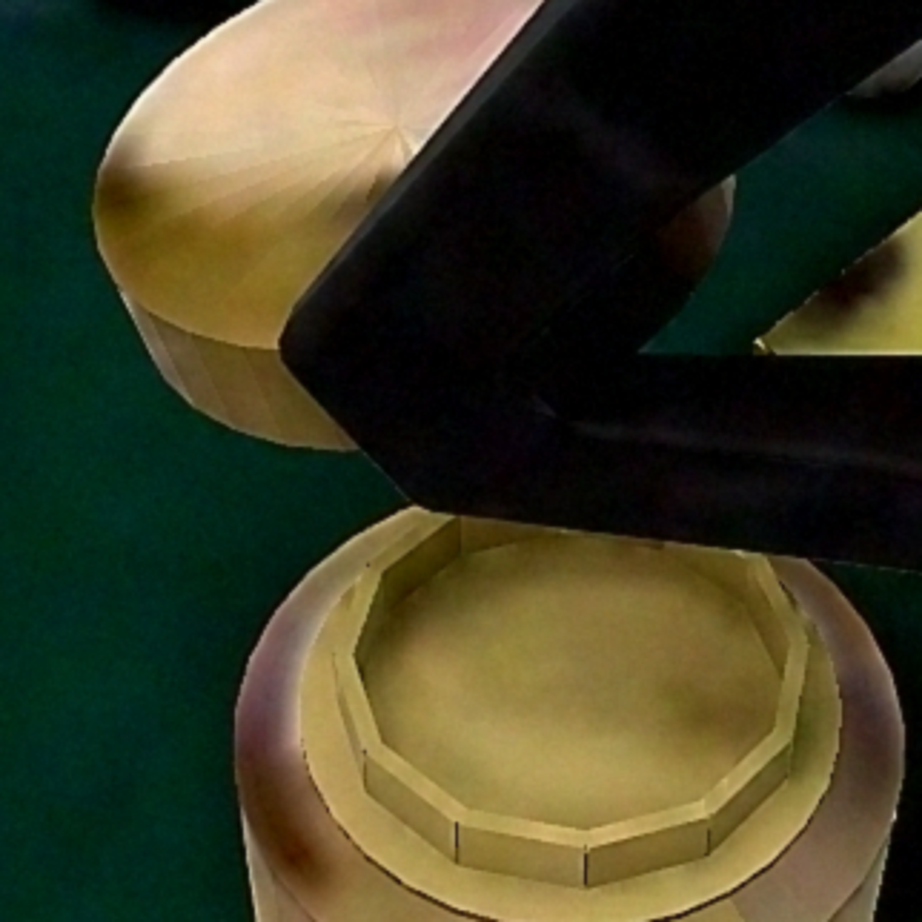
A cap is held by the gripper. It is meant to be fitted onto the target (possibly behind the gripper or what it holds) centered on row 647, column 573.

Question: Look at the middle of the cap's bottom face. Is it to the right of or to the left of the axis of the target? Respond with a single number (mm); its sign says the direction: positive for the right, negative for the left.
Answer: -9.7
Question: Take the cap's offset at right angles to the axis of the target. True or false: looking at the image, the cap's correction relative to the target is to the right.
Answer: True
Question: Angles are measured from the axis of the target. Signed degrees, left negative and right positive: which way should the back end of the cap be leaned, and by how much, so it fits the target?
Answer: +13.8°
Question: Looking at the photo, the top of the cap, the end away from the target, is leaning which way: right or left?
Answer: left
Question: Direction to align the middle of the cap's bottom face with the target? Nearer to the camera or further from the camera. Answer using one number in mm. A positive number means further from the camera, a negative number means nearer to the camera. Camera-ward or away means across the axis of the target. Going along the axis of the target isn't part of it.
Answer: -10.2
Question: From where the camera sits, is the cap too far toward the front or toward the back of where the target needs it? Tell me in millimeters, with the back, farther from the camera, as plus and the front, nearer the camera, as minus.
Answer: +10.2 mm
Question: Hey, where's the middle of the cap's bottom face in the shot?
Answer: (432, 226)
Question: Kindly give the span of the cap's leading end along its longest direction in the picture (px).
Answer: 612
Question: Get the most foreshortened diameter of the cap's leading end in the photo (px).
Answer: 380
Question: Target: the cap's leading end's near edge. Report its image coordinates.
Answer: (424, 444)
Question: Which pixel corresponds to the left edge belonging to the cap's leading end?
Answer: (141, 279)
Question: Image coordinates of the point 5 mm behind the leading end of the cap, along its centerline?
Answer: (412, 167)
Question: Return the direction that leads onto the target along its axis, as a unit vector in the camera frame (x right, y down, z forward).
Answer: [-0.03, 0.70, 0.71]
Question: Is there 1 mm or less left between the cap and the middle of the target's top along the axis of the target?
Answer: No
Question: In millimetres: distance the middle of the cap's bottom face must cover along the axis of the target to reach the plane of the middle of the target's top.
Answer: 30.7 mm
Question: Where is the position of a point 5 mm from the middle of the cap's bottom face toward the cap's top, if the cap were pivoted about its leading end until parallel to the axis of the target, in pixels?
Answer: (430, 165)
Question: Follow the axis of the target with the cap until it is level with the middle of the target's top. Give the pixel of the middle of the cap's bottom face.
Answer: (441, 542)
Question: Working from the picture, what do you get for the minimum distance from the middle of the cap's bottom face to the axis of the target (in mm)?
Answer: 14.0
